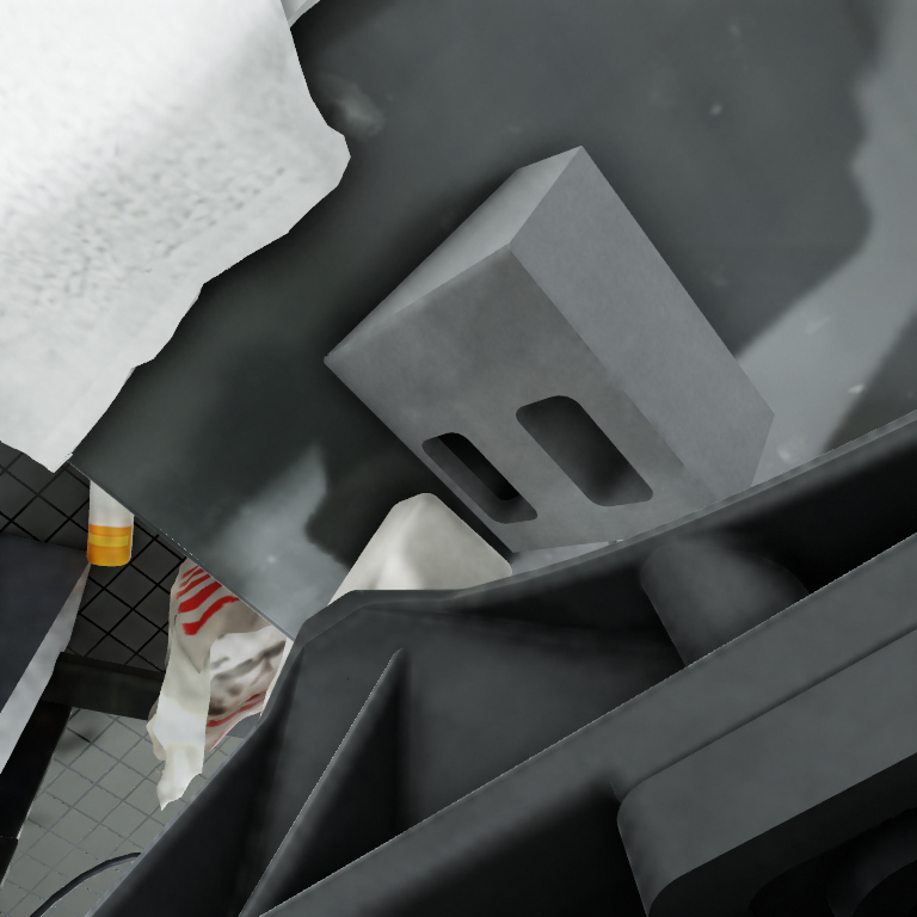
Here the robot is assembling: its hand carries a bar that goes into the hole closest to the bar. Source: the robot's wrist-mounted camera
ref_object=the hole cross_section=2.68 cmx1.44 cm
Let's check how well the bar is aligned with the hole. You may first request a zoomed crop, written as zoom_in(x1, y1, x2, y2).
zoom_in(340, 380, 630, 670)
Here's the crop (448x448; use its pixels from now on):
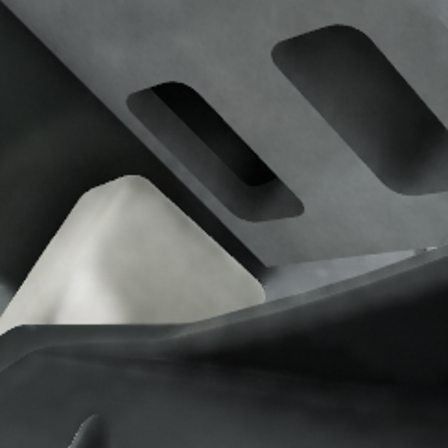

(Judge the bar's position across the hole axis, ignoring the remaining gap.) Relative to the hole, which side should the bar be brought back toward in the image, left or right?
Left

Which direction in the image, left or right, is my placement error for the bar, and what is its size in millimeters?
Right, 1.7 mm

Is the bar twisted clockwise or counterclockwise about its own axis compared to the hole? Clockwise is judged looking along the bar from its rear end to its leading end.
counterclockwise

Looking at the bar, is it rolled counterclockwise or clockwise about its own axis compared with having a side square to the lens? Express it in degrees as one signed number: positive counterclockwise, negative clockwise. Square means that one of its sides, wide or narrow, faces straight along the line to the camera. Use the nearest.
-23

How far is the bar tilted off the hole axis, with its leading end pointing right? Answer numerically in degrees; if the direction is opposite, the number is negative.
0

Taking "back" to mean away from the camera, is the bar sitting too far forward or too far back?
too far back

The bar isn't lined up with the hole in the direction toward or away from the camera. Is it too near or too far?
Too far

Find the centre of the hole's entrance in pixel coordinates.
(214, 155)

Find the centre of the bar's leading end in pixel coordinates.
(182, 234)

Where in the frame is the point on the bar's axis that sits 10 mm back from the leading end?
(146, 296)

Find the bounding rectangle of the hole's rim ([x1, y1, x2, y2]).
[117, 75, 313, 225]

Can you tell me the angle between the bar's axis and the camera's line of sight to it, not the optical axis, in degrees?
63°

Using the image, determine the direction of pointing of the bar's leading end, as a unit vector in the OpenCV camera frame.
[0.46, -0.72, 0.52]

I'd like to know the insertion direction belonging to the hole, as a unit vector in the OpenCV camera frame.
[0.46, -0.72, 0.52]

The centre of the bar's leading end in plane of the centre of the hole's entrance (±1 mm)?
no

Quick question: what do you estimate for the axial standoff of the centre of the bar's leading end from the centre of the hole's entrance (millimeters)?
11.5 mm

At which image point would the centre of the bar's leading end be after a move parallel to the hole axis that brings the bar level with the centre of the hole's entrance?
(221, 168)

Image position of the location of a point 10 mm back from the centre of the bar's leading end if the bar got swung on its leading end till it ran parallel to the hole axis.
(146, 296)

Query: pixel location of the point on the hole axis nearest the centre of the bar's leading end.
(174, 221)
